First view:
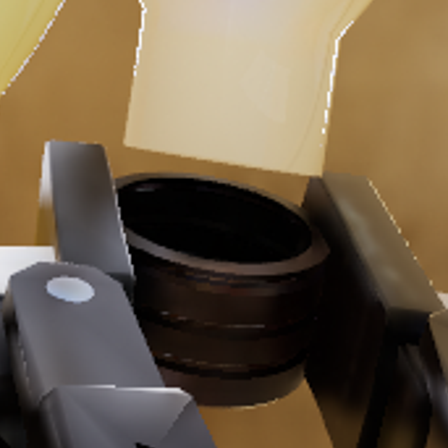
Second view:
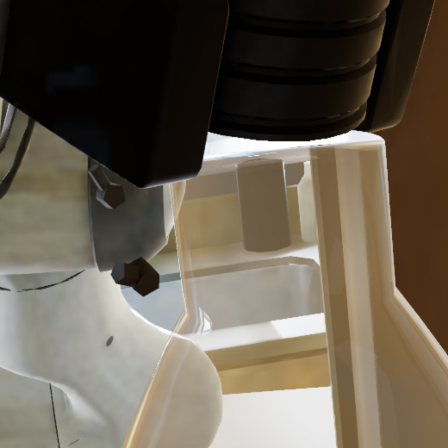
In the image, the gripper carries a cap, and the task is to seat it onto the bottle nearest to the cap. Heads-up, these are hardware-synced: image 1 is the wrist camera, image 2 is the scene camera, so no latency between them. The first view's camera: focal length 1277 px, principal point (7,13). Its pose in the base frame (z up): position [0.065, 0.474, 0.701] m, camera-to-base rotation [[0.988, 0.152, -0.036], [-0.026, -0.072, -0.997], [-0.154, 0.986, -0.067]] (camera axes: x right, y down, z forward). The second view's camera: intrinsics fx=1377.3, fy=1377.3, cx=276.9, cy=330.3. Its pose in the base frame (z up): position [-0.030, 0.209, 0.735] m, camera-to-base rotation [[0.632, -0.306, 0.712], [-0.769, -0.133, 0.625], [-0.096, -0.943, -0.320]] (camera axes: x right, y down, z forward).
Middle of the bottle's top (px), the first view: (221,160)
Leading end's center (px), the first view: (210,217)
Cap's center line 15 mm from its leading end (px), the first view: (191,326)
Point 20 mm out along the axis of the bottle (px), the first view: (198,317)
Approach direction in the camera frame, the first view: [0.15, -0.99, 0.07]
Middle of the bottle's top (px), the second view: (275,151)
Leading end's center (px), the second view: (237,90)
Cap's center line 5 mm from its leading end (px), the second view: (244,48)
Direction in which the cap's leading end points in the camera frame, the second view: [-0.17, 0.86, 0.49]
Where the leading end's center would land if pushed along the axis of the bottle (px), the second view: (244,151)
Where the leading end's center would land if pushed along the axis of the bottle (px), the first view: (218,160)

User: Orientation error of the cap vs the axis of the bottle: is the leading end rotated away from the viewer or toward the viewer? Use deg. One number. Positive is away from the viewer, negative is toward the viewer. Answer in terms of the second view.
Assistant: 12

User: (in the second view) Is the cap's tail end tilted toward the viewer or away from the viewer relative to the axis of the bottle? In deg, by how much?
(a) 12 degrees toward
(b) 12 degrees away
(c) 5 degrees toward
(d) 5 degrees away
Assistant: a

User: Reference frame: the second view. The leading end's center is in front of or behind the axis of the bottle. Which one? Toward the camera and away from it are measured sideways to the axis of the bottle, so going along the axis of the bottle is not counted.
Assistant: Behind

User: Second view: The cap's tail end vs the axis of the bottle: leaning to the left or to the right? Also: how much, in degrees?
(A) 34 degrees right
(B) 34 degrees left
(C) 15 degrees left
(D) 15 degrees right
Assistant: D
